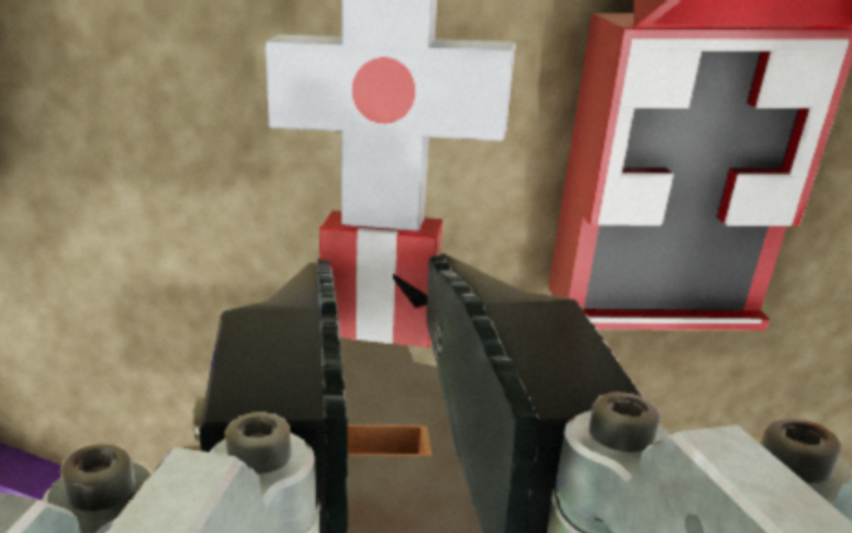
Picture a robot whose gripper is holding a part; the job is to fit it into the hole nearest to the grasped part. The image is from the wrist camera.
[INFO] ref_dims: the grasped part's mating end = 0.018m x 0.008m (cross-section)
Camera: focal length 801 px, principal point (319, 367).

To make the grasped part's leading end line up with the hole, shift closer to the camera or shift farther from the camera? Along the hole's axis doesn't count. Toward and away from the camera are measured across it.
Farther
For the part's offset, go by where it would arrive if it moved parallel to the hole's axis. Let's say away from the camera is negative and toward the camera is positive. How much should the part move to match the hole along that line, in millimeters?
-8 mm
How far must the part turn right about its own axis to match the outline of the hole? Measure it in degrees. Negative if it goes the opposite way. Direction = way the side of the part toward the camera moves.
13
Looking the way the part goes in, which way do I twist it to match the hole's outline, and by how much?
Counterclockwise, 13°
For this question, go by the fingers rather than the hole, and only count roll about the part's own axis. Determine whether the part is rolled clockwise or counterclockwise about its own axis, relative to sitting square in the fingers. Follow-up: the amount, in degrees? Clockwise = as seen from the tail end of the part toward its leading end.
Clockwise, 14°
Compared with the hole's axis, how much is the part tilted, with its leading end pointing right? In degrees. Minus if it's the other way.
1
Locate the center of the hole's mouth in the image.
(373, 439)
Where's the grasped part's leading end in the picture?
(378, 330)
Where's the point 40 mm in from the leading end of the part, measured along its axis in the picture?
(386, 80)
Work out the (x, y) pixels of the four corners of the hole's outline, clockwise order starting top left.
(325, 426), (420, 427), (425, 454), (324, 453)
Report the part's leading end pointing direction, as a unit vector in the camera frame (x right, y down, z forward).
[0.01, 0.85, 0.52]
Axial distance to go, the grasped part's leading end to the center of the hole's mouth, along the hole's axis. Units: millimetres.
28 mm
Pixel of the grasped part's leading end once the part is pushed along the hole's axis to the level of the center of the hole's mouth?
(373, 463)
